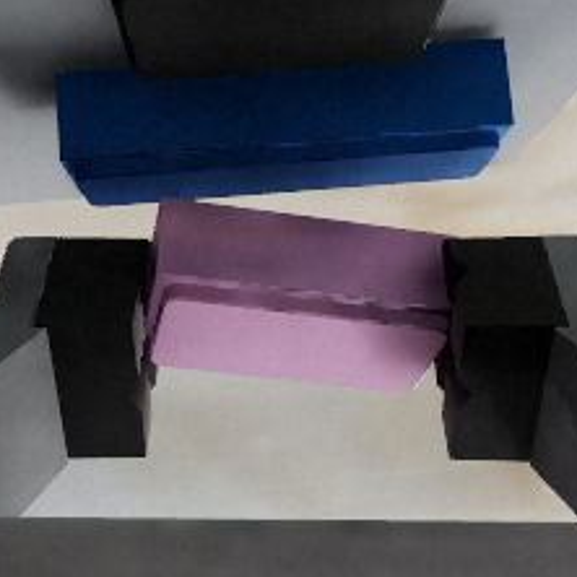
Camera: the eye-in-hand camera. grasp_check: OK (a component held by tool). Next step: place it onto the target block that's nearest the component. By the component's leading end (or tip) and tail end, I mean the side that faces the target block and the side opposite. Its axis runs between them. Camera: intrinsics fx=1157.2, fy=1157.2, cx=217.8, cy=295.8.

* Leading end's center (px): (295, 259)
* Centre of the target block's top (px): (285, 179)
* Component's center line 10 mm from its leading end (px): (295, 336)
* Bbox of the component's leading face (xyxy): [142, 196, 458, 315]
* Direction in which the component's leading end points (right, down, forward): [0.03, -0.83, 0.56]
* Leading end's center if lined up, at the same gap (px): (292, 260)
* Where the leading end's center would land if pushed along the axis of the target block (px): (287, 178)
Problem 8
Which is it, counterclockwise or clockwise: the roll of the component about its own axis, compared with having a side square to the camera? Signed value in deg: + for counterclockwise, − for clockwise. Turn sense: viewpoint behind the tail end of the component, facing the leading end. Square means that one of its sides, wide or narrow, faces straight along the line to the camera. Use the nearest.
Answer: -14
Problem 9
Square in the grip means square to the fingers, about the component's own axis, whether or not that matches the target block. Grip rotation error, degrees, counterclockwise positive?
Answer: -13°
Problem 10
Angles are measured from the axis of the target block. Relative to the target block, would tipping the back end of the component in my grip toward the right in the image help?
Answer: Yes
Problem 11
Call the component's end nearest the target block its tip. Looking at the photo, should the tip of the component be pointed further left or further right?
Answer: It should be pointed further left.
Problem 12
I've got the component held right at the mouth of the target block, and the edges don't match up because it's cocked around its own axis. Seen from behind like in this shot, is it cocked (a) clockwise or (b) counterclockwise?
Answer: a
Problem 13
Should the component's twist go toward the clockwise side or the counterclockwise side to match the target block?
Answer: counterclockwise
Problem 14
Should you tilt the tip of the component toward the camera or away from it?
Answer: toward
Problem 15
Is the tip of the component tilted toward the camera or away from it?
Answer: away
